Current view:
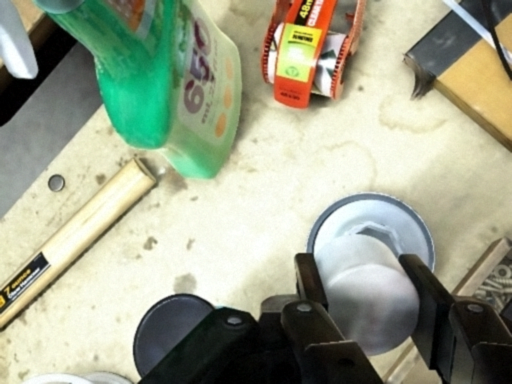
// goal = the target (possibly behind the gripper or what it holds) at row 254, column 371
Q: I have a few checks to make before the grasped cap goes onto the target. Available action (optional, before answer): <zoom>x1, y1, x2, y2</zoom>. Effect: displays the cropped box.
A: <zoom>270, 200, 450, 380</zoom>
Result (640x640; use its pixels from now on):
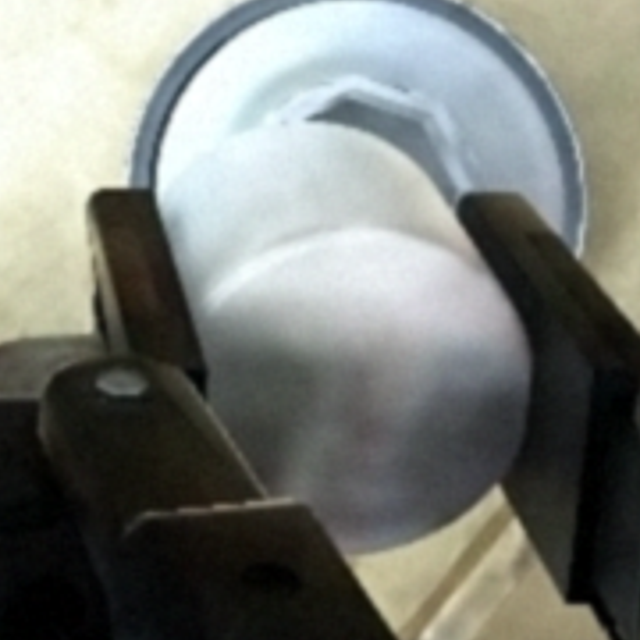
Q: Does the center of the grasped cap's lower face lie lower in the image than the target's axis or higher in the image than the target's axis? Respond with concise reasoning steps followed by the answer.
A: Leading end at [295, 267], target at [360, 194]
Gap along the axis ≈ 19.0 mm
Pushed straight on, it lands at [297, 261]
Its miss has a component of 66.6 px down in the image
Scale that way ≈ 9.01 px/mm
Offset = 66.6 / 9.01 = 7.4 mm
Answer: Lower
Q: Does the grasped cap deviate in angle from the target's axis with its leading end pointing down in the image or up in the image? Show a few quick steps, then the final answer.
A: Leading end at [295, 267]
20 mm back along its center line: [338, 369]
If it were straight, that would be at [292, 276]
The difference has a component of 94.4 px down in the image
At about 11.31 px/mm, that's 94.4 / 11.31 = 8.3 mm
Its tail end leans asin(8.3 / 20) = 25° that way, so its leading end points up in the image
Answer: Up
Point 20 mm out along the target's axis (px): [366, 194]
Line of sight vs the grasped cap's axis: 29 degrees
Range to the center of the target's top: 19.6 cm
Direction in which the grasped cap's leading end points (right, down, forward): [0.00, -0.29, 0.96]
